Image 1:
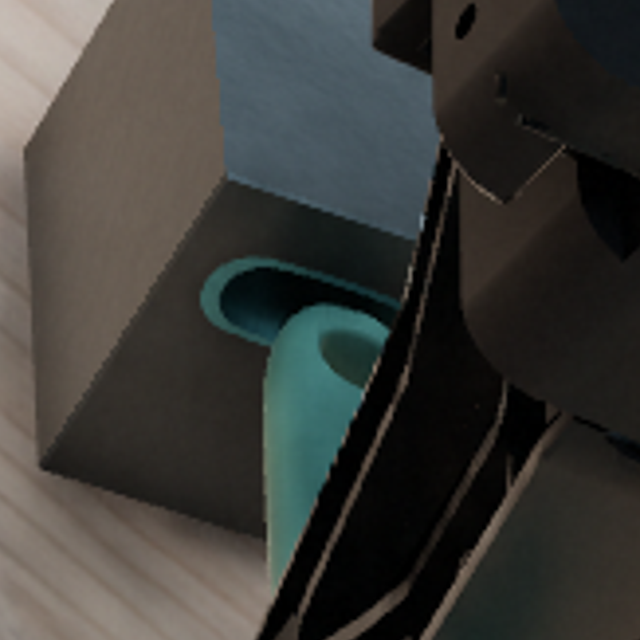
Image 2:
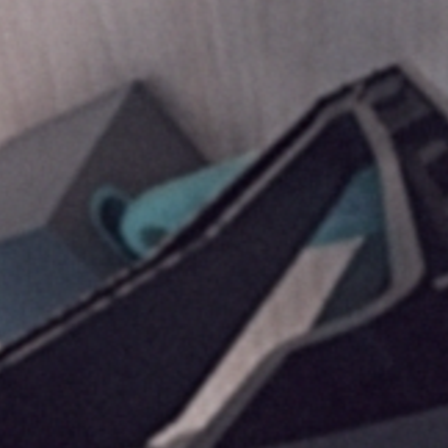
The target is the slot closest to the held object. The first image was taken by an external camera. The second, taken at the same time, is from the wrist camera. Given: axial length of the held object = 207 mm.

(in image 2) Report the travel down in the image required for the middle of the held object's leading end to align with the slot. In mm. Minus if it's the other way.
-0.2
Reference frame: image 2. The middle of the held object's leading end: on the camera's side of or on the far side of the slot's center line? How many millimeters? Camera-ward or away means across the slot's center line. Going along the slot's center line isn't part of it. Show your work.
Image 2: leading end at (134, 238), slot at (135, 237)
Image 1: leading end at (339, 321), slot at (314, 316)
Let g be the gap along the axis, d the offset away from image 2's camera, and s the offset downward in image 2
s ≈ 0.2 mm
In image 2 it looks -0.2 mm out along the axis: 0.69 g + 0.72 d = -0.2
In image 1 it looks 2.0 mm across the axis (right is positive): -0.93 d - 0.37 s = 2.0
Solving: g = 2.0 mm, d = -2.2 mm
Final answer: camera's side, 2.2 mm
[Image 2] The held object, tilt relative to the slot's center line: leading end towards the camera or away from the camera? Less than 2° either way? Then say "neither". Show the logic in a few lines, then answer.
If it were straight, the held object would be seen about 44° from end-on
It's seen about 43° from end-on
Its tail end leans 44 - 43 = 1° towards the camera, so its leading end points away from the camera
Final answer: neither
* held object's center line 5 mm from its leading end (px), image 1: (343, 358)
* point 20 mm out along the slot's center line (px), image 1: (330, 475)
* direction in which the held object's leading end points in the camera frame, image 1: [0.02, -0.69, 0.73]
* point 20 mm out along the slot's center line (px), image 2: (223, 211)
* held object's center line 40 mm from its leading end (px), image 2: (335, 186)
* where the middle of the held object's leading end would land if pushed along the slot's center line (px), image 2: (126, 241)
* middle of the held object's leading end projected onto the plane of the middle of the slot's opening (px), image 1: (337, 306)
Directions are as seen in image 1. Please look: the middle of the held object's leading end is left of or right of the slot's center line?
right
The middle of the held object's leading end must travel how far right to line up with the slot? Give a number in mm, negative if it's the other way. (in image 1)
-2.0
